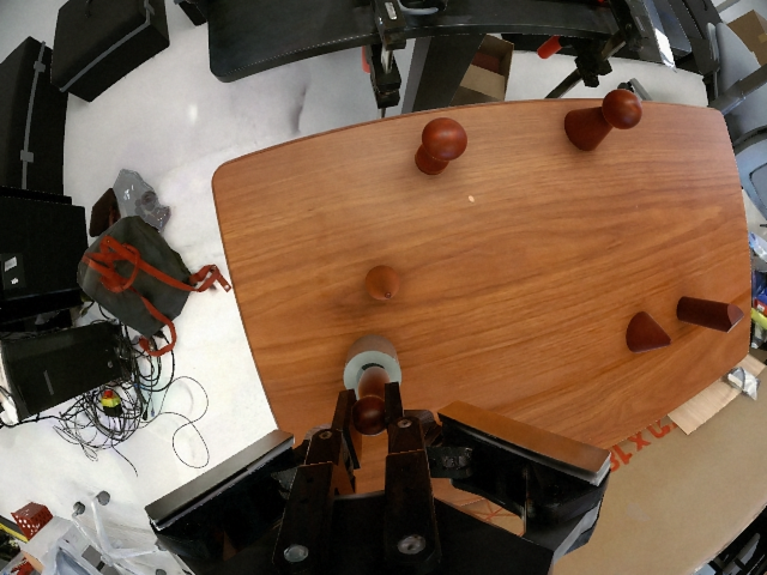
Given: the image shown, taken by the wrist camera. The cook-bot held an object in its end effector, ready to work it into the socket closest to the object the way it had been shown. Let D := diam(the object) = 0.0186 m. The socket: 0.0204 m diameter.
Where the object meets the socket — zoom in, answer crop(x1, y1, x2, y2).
crop(300, 340, 420, 460)
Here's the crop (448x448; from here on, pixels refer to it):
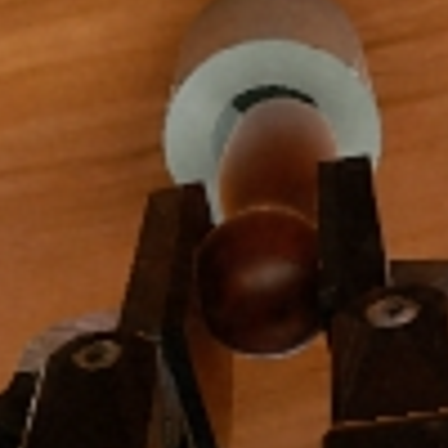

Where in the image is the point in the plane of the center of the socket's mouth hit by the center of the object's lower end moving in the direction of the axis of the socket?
(282, 142)

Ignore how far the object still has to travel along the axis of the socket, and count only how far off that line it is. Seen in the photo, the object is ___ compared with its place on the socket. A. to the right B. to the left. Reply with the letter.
A

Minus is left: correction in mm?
-2 mm

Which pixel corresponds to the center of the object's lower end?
(283, 148)

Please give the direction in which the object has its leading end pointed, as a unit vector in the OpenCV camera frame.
[0.01, 0.01, 1.00]

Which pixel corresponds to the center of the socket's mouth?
(272, 142)

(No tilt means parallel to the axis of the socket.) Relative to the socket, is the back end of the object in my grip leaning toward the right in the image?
No

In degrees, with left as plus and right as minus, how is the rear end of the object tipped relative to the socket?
+2°

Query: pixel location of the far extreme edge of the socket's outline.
(274, 198)

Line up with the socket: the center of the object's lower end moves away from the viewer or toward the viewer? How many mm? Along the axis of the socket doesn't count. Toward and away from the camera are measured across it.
0 mm

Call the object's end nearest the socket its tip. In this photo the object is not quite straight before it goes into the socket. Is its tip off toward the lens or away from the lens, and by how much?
Away from the lens, 6°

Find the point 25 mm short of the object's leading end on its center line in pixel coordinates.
(278, 191)
